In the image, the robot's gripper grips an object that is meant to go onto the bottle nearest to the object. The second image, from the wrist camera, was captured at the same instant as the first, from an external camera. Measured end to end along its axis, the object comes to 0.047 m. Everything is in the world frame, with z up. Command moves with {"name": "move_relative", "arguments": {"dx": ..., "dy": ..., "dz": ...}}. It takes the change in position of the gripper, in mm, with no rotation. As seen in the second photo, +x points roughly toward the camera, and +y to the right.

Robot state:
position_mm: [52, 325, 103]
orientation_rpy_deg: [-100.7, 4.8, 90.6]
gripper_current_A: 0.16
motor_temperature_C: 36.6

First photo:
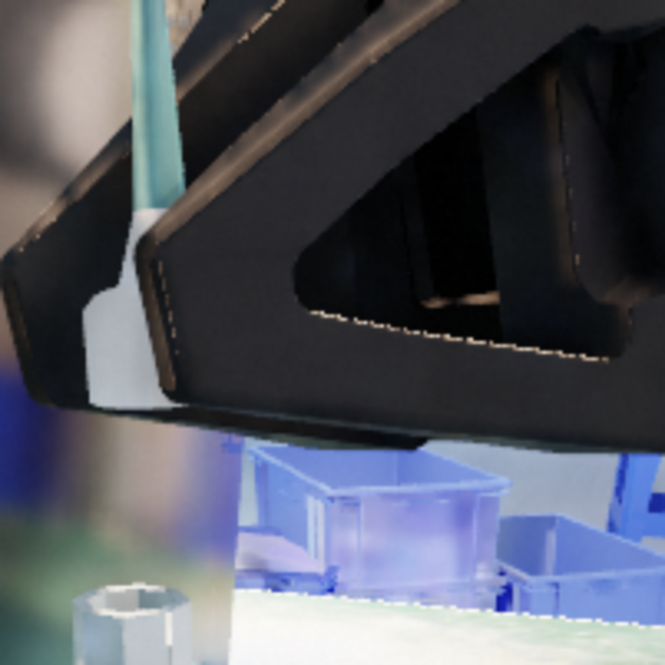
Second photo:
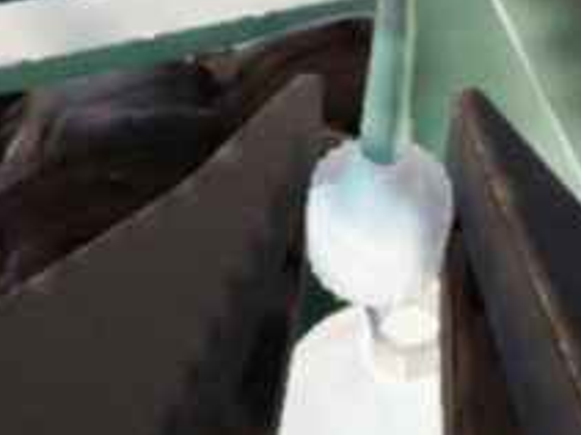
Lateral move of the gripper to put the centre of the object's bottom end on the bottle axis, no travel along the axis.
{"name": "move_relative", "arguments": {"dx": -2, "dy": 4, "dz": 0}}
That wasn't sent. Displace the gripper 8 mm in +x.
{"name": "move_relative", "arguments": {"dx": 8, "dy": 0, "dz": 0}}
